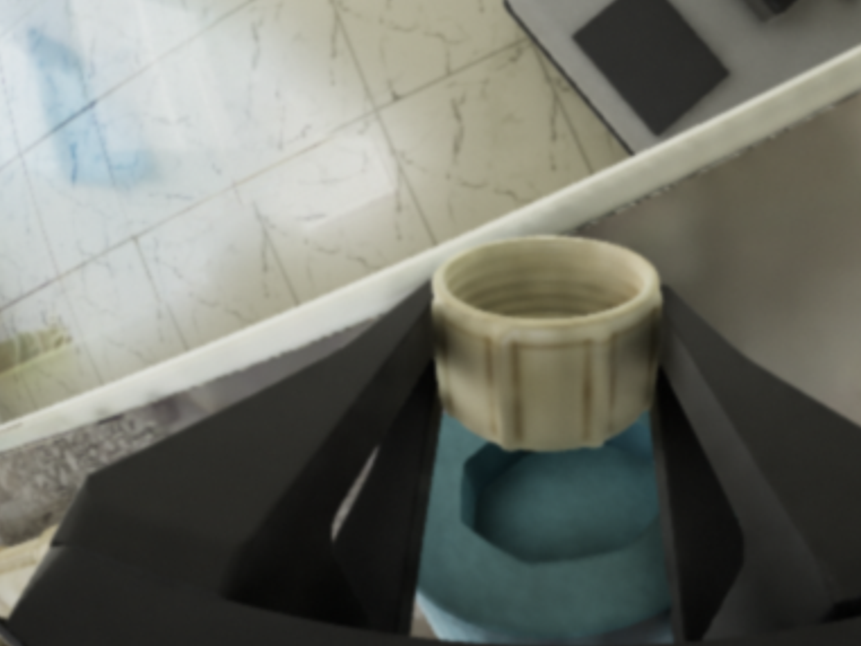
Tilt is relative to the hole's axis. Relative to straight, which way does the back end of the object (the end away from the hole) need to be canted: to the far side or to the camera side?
Camera side
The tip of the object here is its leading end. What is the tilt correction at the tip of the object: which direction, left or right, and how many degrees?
Right, 9°
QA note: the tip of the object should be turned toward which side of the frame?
Right
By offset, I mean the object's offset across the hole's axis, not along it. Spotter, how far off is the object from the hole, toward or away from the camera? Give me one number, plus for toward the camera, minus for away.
-3.7 mm
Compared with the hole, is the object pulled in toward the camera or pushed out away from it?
Pushed out
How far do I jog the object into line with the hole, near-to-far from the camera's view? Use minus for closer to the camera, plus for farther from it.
-3.7 mm
